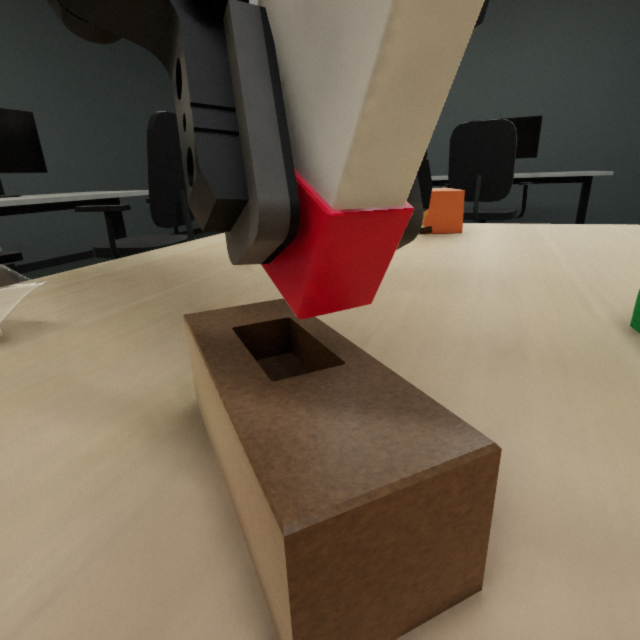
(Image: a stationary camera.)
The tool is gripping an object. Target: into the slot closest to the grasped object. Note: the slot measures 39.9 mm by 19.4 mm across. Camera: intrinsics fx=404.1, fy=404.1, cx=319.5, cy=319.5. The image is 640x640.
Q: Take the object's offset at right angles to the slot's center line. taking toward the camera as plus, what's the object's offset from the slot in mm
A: +17.4 mm

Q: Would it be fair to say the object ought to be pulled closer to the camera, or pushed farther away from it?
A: pushed

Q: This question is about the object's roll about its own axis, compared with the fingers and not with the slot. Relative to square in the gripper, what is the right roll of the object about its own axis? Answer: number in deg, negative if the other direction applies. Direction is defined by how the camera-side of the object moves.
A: 9.0

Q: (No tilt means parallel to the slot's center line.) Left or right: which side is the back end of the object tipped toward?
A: Right

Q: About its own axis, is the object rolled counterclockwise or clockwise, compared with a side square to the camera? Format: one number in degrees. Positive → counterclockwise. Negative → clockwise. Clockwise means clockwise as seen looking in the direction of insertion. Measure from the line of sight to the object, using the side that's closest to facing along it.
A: 35.5

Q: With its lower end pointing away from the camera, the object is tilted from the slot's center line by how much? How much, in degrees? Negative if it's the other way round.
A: 24.8

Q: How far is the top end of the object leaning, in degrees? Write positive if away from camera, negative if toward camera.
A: -24.8°

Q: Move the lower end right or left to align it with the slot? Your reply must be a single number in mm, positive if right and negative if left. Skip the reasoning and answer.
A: -4.0

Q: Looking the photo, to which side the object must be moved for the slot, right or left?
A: Left

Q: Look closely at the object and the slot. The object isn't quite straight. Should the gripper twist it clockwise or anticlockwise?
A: clockwise

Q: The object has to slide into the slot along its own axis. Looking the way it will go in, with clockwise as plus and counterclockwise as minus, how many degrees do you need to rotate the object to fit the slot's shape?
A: +8.1°
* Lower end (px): [292, 253]
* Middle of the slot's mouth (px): [282, 343]
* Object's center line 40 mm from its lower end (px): [346, 36]
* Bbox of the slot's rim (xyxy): [231, 317, 346, 382]
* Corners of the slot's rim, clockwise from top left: [231, 327], [289, 317], [346, 363], [271, 382]
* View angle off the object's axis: 56.4 degrees
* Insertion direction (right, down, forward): [0.04, 0.94, 0.34]
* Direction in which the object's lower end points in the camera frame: [-0.25, 0.71, 0.66]
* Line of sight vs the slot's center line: 67.1 degrees

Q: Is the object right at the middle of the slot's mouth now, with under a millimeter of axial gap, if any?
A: No
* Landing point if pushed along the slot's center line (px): [299, 370]
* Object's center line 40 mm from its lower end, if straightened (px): [280, 35]
